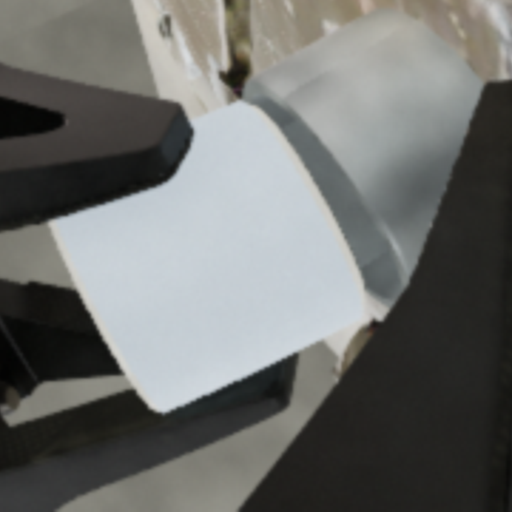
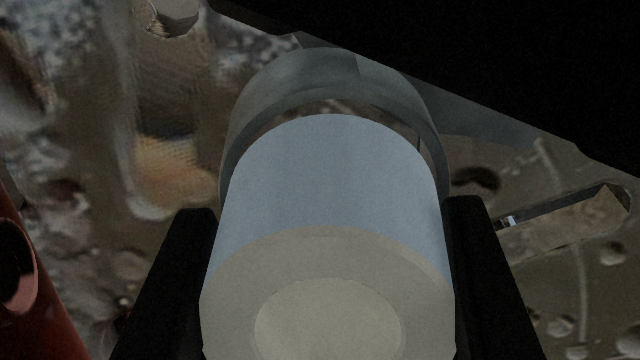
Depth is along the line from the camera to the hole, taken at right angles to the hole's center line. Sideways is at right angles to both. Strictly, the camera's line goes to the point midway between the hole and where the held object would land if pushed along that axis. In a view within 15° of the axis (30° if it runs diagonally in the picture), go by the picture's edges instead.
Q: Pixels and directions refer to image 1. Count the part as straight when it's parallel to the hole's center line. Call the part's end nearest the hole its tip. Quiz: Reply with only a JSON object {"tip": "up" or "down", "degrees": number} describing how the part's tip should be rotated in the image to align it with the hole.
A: {"tip": "up", "degrees": 6}
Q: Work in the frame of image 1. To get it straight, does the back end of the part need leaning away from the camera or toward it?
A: Toward the camera
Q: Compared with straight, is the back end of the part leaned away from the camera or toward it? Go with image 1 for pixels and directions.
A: Away from the camera
